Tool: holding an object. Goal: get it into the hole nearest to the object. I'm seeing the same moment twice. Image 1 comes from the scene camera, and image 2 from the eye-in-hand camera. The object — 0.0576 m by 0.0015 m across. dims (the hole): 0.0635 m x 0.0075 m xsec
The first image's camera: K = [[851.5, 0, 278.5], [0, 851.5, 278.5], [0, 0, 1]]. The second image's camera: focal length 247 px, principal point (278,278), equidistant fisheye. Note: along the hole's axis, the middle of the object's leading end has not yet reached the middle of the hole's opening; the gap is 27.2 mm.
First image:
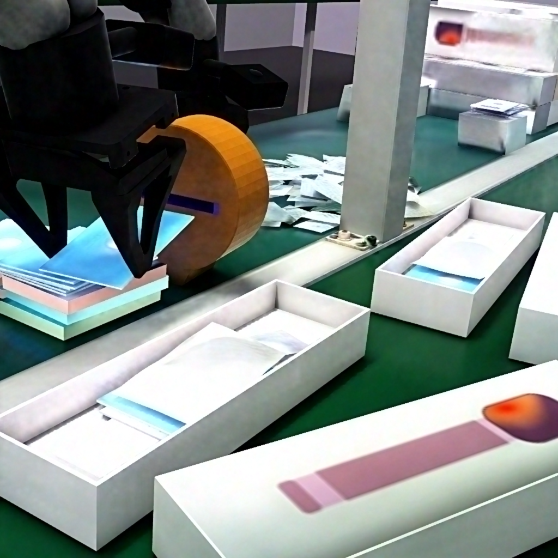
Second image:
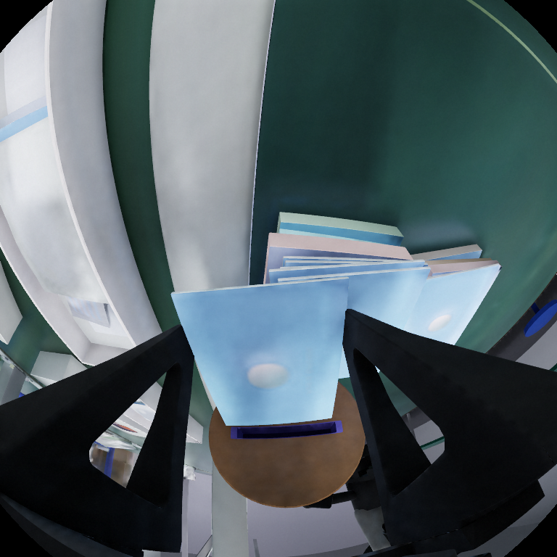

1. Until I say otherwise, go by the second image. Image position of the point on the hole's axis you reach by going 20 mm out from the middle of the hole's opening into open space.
(285,425)
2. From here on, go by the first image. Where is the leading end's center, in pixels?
(155,209)
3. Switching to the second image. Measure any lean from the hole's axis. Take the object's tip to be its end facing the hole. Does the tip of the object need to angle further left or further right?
Further left
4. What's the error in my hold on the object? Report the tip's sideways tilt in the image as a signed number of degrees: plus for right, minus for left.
1.8°
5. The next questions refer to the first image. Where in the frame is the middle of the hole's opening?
(172,199)
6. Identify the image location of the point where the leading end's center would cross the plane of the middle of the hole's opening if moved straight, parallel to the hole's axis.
(177,200)
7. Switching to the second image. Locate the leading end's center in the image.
(278,423)
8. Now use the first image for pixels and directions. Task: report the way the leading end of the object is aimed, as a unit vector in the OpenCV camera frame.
[0.40, -0.53, 0.75]
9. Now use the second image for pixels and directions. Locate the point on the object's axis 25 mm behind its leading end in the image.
(274,398)
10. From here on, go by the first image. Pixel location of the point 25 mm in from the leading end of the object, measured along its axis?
(135,228)
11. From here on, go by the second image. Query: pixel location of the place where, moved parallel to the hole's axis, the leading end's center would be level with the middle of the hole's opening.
(280,432)
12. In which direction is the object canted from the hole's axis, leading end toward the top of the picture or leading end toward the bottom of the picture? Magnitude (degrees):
14.2° down
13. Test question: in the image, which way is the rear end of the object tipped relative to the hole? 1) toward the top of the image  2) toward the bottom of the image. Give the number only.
1
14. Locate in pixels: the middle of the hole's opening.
(286,431)
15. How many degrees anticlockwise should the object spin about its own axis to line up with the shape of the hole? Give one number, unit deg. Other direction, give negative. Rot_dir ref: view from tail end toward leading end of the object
-1.2
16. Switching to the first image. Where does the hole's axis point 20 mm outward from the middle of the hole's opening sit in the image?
(156,206)
